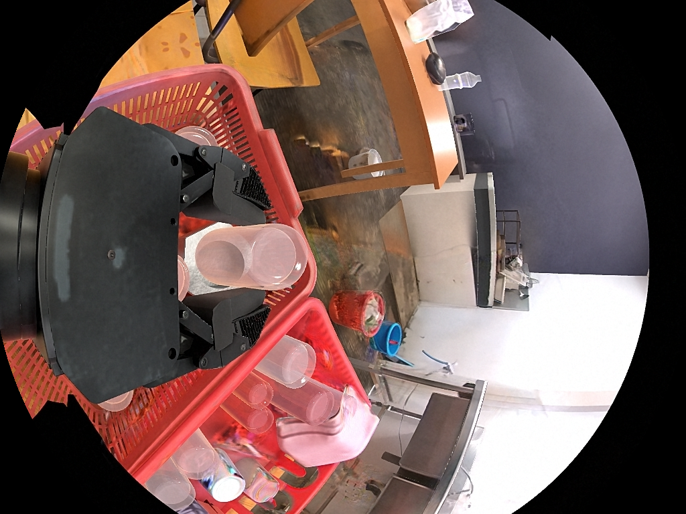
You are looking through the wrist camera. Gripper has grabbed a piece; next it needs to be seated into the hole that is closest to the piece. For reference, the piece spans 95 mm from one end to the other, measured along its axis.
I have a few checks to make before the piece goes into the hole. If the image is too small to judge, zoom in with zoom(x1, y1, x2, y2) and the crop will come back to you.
zoom(100, 140, 310, 350)
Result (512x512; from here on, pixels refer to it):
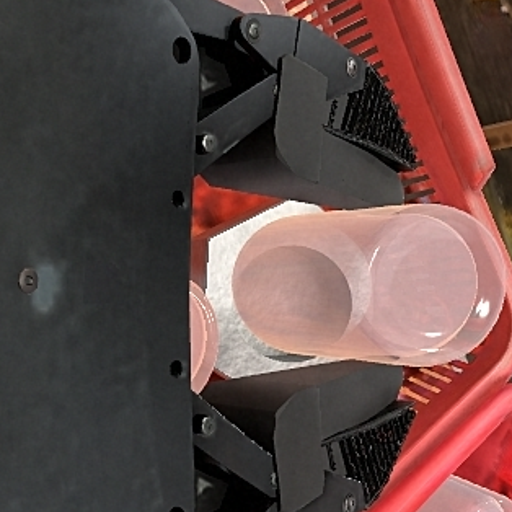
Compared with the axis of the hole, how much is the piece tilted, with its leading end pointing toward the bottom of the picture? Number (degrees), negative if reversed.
0
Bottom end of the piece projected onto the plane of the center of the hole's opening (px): (260,281)
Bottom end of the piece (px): (306,284)
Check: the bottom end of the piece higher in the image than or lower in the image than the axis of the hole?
Higher
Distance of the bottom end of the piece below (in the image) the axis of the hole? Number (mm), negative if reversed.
-9.3
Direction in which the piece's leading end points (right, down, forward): [-0.79, -0.02, 0.62]
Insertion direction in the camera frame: [-0.81, -0.03, 0.59]
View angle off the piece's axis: 24°
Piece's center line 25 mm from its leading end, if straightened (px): (334,286)
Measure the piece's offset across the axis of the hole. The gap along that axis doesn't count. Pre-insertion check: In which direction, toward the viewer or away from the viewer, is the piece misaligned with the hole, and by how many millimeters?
Toward the viewer, 20.1 mm
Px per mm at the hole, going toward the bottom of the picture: 2.0
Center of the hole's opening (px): (294,304)
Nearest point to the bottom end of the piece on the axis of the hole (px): (345,310)
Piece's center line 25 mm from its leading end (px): (332,285)
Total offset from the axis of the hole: 22.2 mm
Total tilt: 2°
